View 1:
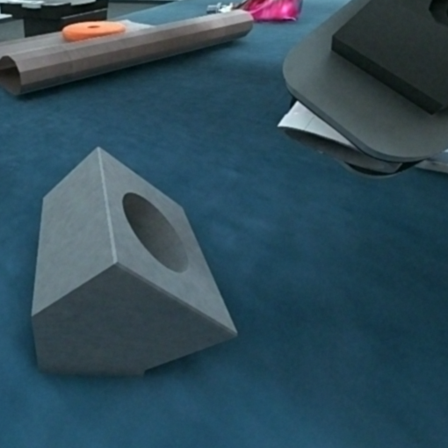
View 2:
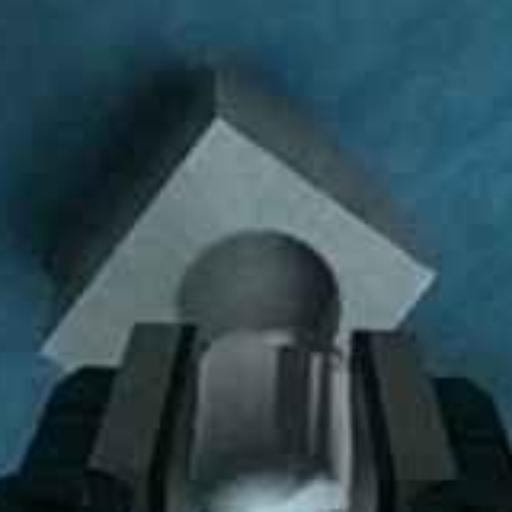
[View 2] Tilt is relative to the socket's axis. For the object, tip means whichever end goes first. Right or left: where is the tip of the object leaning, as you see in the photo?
right
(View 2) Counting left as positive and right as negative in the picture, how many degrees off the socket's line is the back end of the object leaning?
6°
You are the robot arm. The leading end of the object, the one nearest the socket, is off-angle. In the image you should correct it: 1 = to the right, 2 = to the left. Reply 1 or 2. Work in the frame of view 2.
2
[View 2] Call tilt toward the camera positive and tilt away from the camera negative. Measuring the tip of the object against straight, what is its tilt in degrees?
+22°
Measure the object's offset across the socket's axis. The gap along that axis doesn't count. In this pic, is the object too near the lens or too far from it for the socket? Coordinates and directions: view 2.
Too near
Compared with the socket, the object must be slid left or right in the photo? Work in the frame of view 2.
Left
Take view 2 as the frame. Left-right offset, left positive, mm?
-1 mm
